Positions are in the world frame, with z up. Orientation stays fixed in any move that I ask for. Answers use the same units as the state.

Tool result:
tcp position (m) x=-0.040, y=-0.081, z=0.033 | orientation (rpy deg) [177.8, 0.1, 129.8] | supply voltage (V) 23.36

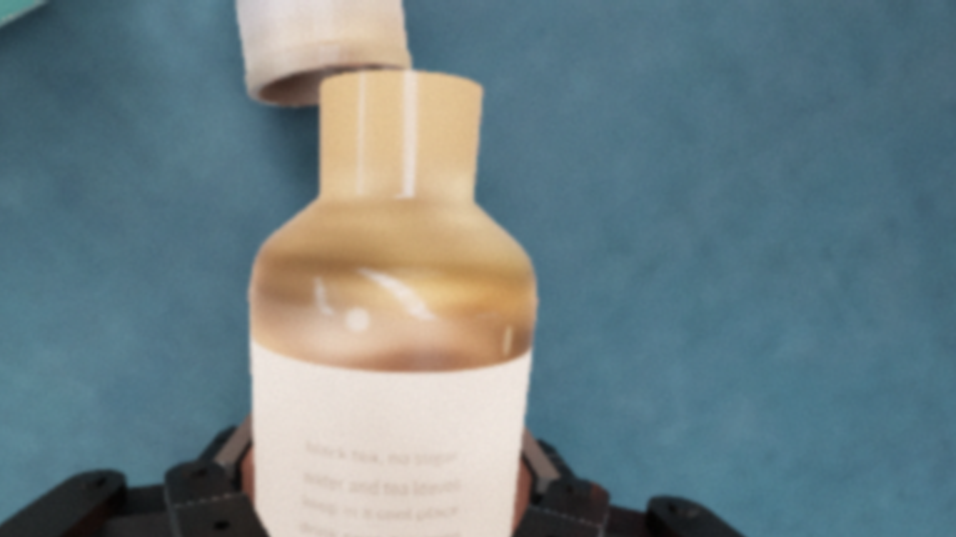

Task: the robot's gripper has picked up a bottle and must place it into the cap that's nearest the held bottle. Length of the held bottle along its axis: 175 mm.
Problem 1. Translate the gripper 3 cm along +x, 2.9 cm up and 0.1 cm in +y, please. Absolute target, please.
x=-0.010, y=-0.080, z=0.062
